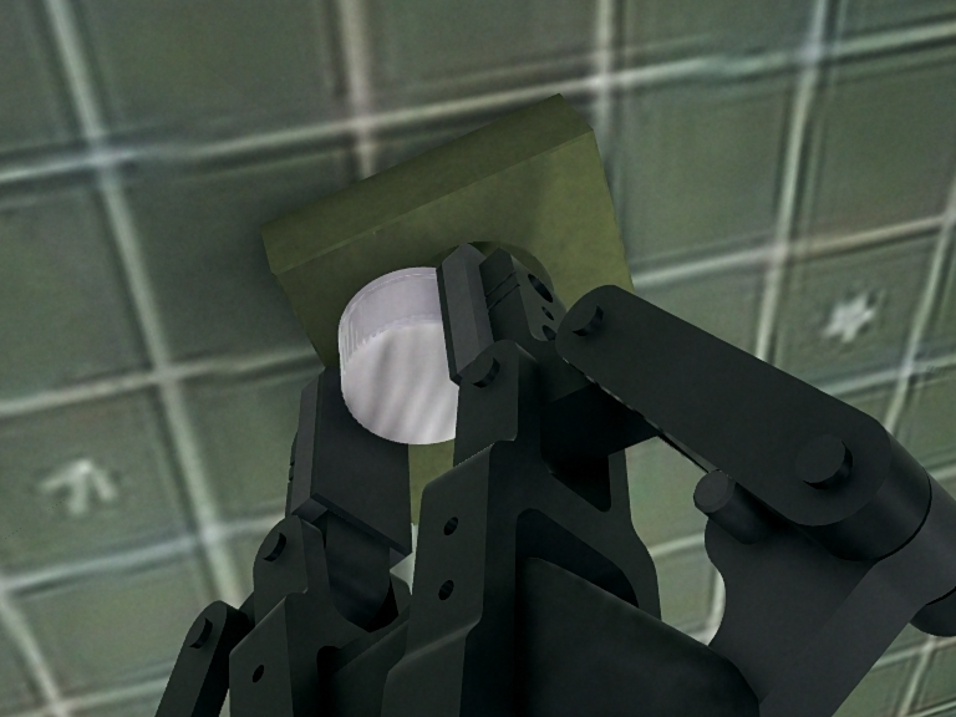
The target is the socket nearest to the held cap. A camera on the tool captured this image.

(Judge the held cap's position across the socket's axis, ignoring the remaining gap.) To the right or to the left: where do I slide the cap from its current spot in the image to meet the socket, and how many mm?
To the right, 11 mm

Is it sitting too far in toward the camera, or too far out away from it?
Too far in toward the camera

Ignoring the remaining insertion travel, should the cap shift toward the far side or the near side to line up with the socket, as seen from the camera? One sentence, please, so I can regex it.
It should shift toward the far side.

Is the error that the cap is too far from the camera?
No

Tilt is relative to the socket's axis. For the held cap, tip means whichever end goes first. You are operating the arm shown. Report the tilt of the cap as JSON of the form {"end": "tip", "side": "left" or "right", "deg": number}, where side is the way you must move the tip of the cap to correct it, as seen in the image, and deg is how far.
{"end": "tip", "side": "left", "deg": 8.8}

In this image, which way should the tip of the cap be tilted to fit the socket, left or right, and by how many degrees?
Left, 8.8 degrees

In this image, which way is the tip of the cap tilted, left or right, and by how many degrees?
Right, 8.8 degrees
